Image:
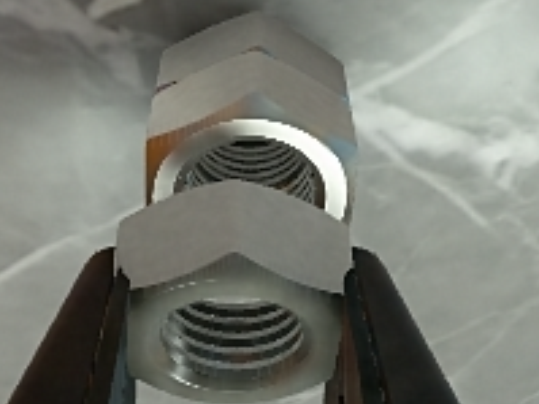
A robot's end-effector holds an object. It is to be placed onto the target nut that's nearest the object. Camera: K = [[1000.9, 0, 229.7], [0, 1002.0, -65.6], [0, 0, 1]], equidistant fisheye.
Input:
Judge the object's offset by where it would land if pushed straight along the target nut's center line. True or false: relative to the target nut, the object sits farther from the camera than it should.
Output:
True

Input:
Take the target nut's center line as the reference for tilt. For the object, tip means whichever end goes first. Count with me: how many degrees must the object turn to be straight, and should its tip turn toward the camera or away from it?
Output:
10.8 degrees, away from the camera.

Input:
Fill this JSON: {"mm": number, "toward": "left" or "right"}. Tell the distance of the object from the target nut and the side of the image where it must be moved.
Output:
{"mm": 2, "toward": "right"}

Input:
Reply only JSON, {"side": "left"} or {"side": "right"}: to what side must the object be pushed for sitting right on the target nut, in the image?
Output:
{"side": "right"}
